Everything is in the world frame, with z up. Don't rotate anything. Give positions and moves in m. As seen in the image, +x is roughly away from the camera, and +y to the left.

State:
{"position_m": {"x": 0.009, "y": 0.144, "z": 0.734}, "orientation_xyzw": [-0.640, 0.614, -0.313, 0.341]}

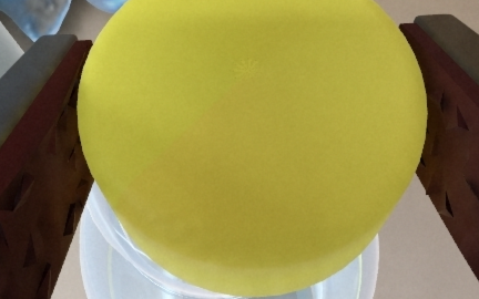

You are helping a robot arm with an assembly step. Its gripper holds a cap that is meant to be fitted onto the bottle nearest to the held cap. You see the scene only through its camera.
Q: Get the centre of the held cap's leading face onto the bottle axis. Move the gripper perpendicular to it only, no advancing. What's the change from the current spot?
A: {"x": 0.000, "y": 0.006, "z": 0.000}
